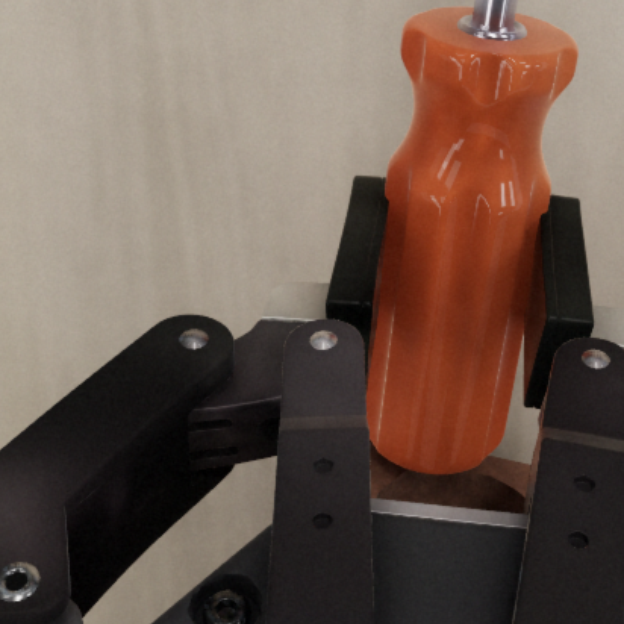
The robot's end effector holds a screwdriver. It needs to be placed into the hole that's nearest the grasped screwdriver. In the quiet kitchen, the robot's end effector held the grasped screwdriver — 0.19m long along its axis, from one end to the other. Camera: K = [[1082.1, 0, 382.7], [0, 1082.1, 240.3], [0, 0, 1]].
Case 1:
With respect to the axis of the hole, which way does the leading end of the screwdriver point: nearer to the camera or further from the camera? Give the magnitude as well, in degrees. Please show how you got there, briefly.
If it were straight, the screwdriver would be seen about 57° from end-on
It's seen about 52° from end-on
Its tail end leans 57 - 52 = 5° nearer to the camera, so its leading end points further from the camera
So: further, 5°

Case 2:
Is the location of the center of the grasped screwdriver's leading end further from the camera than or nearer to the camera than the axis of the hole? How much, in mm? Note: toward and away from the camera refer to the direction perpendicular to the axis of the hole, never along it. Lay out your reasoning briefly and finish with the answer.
Leading end at x=428, y=439, hole at x=465, y=523
Gap along the axis ≈ 3.9 mm
Pushed straight in, it lands at x=424, y=455
Its miss has a component of 52.6 px further from the camera
Scale that way ≈ 3.03 px/mm
Offset = 52.6 / 3.03 = 17.4 mm
So: further, 17.4 mm

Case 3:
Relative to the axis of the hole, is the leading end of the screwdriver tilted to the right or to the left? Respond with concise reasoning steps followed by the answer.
Leading end at x=428, y=439
50 mm back along its center line: x=462, y=219
If it were straight, that would be at x=492, y=217
The difference has a component of 26.8 px to the left
At about 5.51 px/mm, that's 26.8 / 5.51 = 4.9 mm
Its tail end leans asin(4.9 / 50) = 6° that way, so its leading end points to the right
So: right

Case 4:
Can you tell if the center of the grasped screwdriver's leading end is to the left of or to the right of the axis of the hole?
left
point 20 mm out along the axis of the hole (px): x=492, y=436
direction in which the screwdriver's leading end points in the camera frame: [-0.10, 0.88, 0.46]
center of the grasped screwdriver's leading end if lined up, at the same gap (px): x=470, y=507
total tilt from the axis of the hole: 7°
